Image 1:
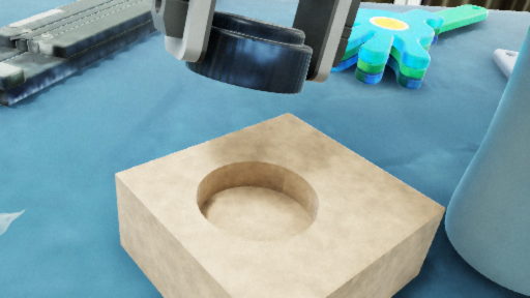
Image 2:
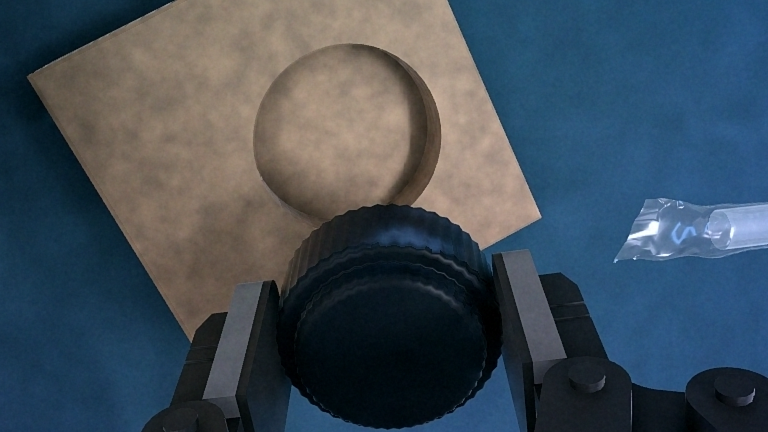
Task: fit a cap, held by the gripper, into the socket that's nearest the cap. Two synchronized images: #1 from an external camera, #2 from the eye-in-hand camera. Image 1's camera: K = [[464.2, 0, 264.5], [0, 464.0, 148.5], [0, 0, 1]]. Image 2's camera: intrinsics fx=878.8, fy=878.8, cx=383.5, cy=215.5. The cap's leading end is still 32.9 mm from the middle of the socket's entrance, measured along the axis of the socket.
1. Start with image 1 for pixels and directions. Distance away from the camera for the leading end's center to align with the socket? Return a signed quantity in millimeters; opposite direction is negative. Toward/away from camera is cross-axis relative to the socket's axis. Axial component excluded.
-23.6
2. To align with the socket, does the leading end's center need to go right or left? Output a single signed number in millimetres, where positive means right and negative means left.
9.3
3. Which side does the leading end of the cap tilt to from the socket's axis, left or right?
left
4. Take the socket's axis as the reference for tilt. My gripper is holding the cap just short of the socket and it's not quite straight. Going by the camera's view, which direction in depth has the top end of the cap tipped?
Away from the camera
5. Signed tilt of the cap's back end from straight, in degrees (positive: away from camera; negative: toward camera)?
+17°
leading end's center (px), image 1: (244, 78)
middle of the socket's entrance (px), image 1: (258, 196)
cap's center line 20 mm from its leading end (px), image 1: (257, 20)
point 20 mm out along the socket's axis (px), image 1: (264, 148)
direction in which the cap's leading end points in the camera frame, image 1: [-0.23, 0.93, 0.27]
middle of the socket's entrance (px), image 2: (349, 140)
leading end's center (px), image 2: (388, 296)
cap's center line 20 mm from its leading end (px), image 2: (389, 359)
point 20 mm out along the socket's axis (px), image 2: (366, 156)
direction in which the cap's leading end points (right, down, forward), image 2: [-0.01, -0.47, 0.88]
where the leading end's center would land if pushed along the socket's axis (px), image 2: (357, 248)
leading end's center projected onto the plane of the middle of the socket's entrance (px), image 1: (237, 156)
